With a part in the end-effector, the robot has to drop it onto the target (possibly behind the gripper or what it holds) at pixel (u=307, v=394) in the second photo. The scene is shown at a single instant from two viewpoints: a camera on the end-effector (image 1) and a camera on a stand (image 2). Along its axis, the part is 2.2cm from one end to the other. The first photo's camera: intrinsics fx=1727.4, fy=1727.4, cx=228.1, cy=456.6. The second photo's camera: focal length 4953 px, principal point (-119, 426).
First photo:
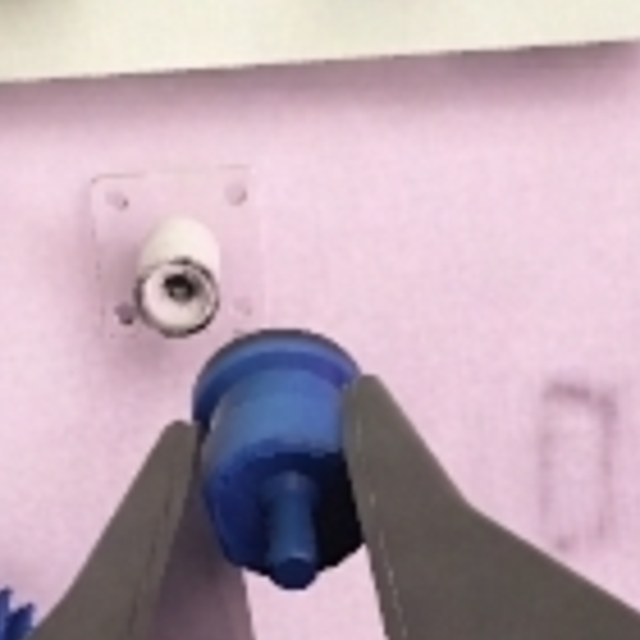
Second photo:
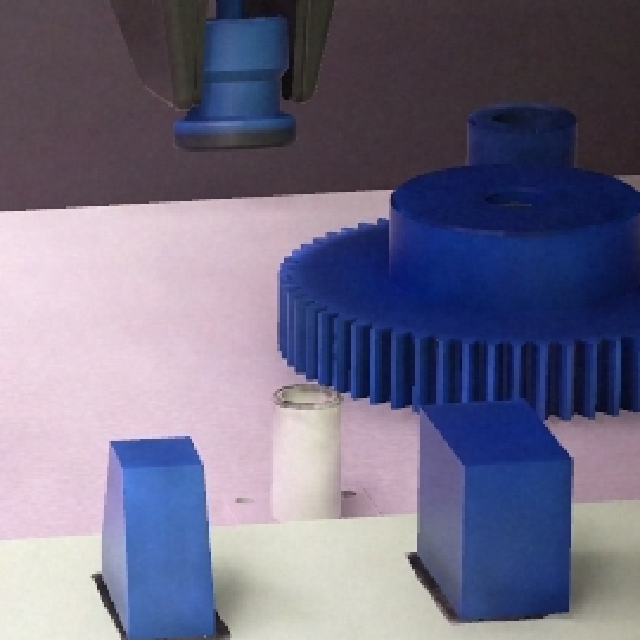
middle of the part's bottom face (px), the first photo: (279, 400)
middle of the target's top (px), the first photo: (177, 297)
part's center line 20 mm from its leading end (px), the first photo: (292, 556)
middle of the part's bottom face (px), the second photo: (235, 146)
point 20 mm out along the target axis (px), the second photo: (308, 232)
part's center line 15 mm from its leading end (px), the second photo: (230, 17)
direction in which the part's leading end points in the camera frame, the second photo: [0.05, 0.99, 0.10]
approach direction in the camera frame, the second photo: [0.02, 0.95, 0.32]
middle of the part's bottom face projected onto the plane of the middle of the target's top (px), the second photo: (235, 400)
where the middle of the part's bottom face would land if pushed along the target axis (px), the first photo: (267, 286)
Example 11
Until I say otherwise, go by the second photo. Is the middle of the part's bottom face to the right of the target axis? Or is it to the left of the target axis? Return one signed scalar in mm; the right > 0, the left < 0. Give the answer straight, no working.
-8.5
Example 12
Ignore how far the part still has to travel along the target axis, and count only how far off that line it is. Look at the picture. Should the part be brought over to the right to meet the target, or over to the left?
right
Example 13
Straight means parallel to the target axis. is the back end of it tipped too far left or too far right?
left
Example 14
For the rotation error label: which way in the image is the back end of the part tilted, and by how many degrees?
Left, 3°
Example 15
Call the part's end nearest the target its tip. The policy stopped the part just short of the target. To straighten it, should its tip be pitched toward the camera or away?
Its tip should be pitched away from the camera.
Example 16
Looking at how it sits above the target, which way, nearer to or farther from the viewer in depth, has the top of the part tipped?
Away from the viewer
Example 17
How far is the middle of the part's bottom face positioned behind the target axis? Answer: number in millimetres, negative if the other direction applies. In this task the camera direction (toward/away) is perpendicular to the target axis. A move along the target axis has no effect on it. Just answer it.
-2.4
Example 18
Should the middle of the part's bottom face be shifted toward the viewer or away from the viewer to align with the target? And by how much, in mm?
away, 2.4 mm
